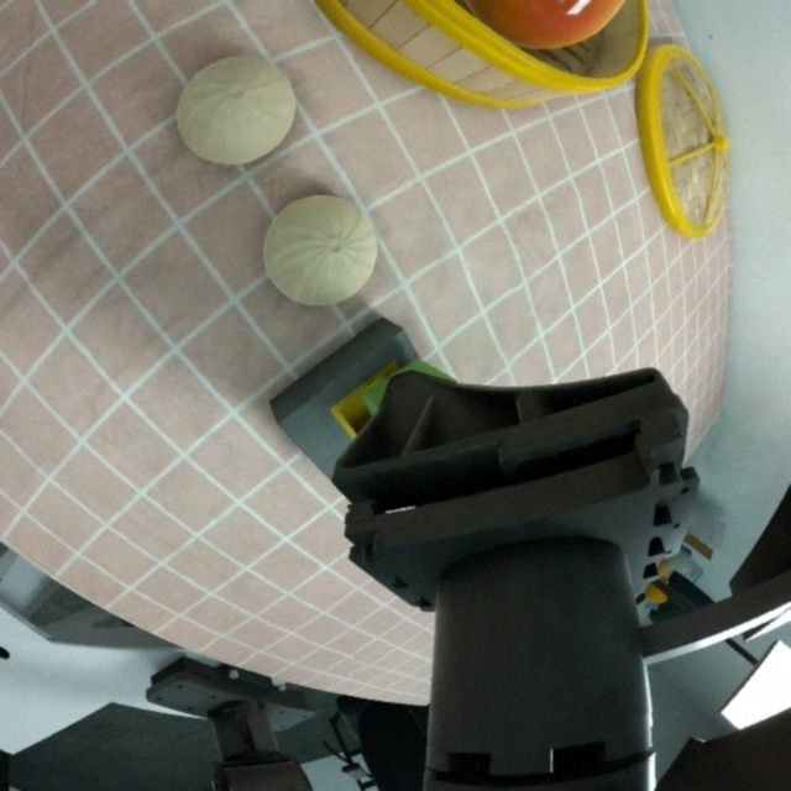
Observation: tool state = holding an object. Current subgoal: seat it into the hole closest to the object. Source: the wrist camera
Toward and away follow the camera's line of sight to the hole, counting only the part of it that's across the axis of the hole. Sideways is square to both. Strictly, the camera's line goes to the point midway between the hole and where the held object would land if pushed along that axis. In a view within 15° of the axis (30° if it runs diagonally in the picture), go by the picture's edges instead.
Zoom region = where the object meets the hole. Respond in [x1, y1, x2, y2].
[300, 280, 520, 500]
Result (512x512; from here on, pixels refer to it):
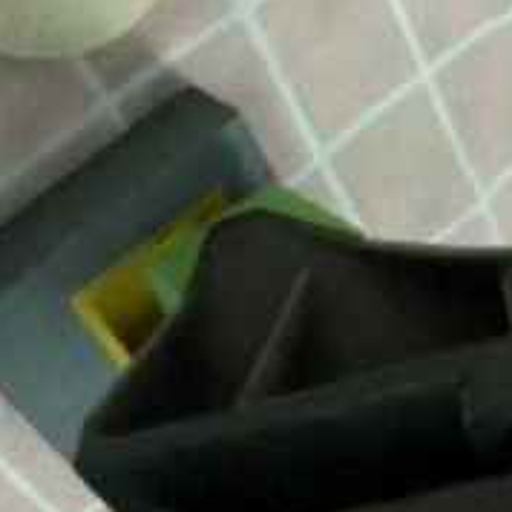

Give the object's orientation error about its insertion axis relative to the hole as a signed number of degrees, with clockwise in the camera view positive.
9°

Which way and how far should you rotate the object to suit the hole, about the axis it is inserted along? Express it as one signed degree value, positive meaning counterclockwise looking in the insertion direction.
+9°

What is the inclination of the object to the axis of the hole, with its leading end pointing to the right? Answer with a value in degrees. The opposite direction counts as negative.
-1

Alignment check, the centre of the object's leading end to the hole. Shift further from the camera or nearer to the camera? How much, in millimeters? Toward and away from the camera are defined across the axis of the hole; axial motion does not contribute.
1.2 mm further
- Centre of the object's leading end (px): (234, 281)
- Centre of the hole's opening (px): (188, 305)
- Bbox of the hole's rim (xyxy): [84, 202, 281, 400]
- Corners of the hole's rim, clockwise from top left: (84, 301), (215, 202), (281, 309), (164, 400)
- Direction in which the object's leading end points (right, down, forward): [-0.43, -0.38, 0.82]
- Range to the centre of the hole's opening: 20.6 cm
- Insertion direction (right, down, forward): [-0.42, -0.39, 0.82]
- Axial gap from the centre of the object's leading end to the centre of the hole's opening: 7.5 mm
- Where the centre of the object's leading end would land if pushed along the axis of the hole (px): (220, 268)
